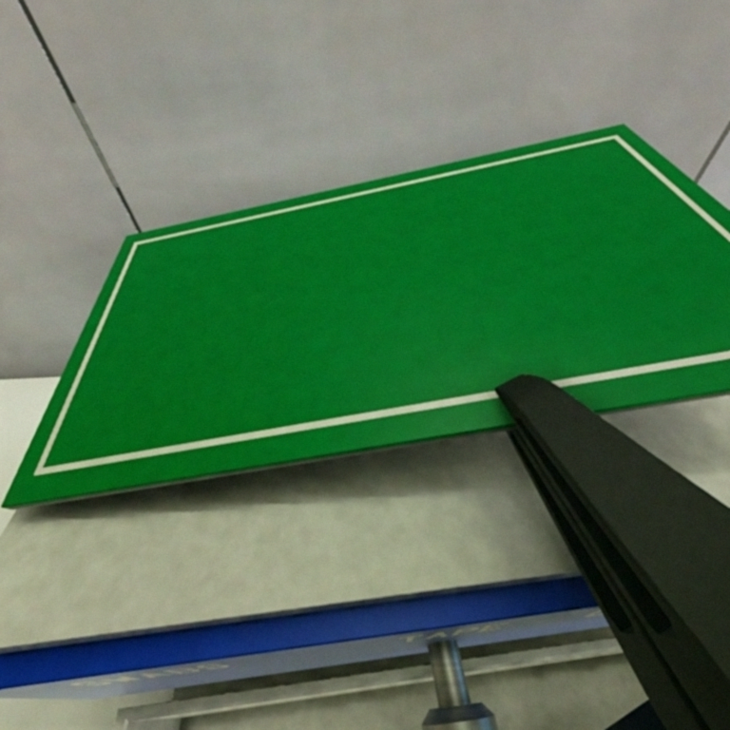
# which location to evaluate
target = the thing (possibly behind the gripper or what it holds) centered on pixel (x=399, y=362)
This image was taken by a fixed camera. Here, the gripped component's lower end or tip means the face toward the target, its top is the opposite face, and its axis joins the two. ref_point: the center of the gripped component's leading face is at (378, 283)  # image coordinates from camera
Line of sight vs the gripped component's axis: 47 deg

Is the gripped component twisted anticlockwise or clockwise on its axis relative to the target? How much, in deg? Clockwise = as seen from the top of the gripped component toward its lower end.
1 deg clockwise

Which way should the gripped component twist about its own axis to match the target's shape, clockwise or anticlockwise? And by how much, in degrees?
1 deg anticlockwise

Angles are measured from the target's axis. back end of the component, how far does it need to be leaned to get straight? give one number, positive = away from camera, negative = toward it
+12°

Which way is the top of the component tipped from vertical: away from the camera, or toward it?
toward
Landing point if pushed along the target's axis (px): (378, 353)
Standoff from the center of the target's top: 35.5 mm

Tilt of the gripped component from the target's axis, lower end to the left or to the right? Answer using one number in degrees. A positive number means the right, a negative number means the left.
7

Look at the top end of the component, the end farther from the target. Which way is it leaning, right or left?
Left

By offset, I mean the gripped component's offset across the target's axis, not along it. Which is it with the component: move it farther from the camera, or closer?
Move it closer to the camera, 5.7 mm.
